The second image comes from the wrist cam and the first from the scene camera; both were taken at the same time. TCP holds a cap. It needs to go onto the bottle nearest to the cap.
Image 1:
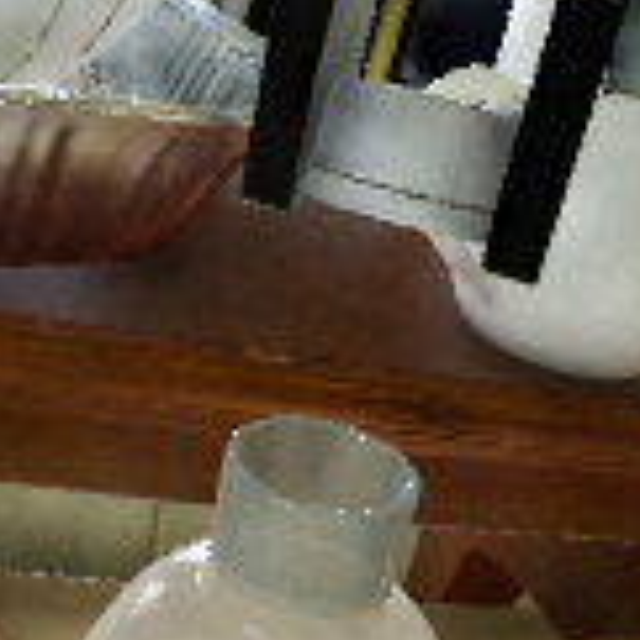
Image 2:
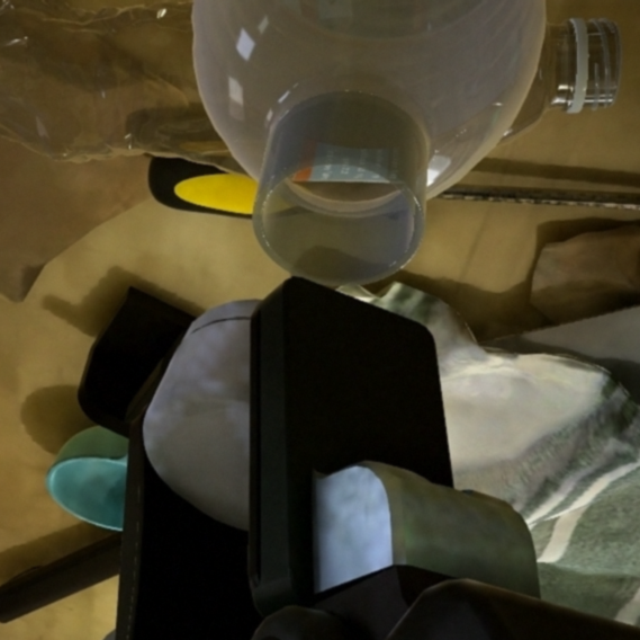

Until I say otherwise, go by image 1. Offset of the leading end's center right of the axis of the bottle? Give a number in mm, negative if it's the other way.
1.4
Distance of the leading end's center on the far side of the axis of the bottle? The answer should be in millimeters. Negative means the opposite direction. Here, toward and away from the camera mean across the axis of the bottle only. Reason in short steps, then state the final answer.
Image 1: leading end at (402, 216), bottle at (325, 462)
Image 2: leading end at (278, 377), bottle at (336, 226)
Let g be the gap along the axis, d the offset away from image 1's camera, and s the offset to the right in image 1
s ≈ 1.4 mm
In image 1 it looks 31.9 mm out along the axis: 0.88 g + 0.48 d = 31.9
In image 2 it looks -4.5 mm across the axis (right is positive): -0.92 d + 0.38 s = -4.5
Solving: g = 33.3 mm, d = 5.5 mm
Answer: 5.5
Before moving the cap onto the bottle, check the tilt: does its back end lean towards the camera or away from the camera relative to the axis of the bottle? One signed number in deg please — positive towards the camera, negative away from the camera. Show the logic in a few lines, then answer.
If it were straight, the cap would be seen about 75° from end-on
It's seen about 85° from end-on
Its back end leans 85 - 75 = 10° away from the camera, so its leading end points towards the camera
Answer: -10
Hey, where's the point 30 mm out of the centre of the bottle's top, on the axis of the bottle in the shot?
(380, 250)
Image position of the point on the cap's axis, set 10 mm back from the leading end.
(424, 138)
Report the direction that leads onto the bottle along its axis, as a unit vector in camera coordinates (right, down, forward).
[-0.31, 0.89, 0.34]
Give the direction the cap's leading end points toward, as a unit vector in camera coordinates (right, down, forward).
[-0.28, 0.94, 0.18]
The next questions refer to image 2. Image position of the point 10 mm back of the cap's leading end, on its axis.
(255, 435)
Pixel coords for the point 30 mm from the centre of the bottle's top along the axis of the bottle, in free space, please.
(314, 379)
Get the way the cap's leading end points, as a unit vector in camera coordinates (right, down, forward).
[0.35, -0.66, 0.67]
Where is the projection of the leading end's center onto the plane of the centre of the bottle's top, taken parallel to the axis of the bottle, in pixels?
(308, 205)
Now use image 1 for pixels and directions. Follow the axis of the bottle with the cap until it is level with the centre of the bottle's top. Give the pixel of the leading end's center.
(340, 446)
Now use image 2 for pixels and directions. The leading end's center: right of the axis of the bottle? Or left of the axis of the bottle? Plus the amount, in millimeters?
4.5 mm left
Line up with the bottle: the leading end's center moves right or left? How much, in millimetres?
4.5 mm right
